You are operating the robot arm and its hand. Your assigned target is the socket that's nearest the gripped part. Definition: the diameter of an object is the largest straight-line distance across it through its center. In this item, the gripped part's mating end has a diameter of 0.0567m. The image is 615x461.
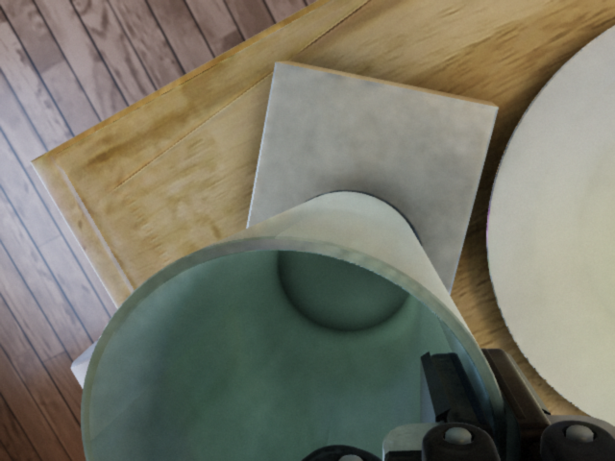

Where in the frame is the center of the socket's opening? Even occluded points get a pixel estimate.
(347, 265)

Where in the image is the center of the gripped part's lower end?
(346, 263)

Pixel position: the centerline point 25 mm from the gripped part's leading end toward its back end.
(339, 285)

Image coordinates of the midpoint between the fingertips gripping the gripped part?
(464, 389)

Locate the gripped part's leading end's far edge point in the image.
(324, 329)

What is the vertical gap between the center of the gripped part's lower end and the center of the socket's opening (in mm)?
6.6

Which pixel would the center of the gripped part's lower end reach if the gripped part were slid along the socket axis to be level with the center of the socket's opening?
(348, 258)

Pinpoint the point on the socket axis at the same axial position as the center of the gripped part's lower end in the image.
(345, 270)

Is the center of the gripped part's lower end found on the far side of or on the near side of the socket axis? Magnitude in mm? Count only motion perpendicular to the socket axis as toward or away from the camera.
2.6 mm to the near side

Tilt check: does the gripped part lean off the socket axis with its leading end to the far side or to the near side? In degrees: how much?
0°

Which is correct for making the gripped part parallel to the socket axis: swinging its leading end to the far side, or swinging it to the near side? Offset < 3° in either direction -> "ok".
ok
